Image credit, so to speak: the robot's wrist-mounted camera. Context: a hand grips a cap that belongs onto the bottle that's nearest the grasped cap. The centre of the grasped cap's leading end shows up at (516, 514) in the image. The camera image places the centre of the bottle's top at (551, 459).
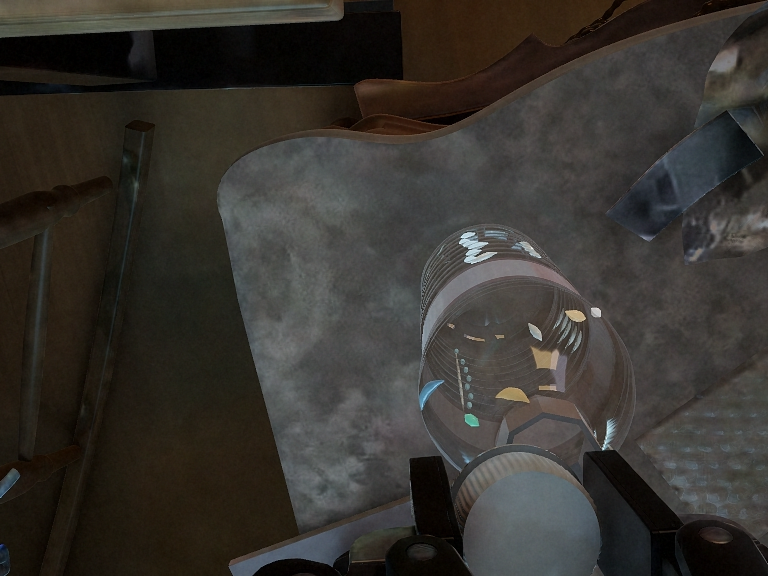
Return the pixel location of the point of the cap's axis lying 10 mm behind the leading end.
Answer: (526, 530)

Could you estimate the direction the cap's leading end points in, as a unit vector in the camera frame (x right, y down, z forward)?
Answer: [-0.02, -0.01, 1.00]

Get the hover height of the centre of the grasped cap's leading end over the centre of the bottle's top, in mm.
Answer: 22.1 mm

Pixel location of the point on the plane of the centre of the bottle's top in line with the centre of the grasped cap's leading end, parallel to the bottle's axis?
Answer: (505, 468)

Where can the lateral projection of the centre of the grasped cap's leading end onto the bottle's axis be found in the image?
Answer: (568, 505)

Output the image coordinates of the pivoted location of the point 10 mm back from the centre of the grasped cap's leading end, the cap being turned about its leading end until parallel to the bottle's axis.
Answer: (522, 540)

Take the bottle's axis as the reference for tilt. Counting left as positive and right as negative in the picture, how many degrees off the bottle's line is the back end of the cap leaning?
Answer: -7°

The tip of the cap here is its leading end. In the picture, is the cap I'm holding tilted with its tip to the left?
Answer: Yes

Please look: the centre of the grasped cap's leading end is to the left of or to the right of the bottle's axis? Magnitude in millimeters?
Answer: left, 11.2 mm

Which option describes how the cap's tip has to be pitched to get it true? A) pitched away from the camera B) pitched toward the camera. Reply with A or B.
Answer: B

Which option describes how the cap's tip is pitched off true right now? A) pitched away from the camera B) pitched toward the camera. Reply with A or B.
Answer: A
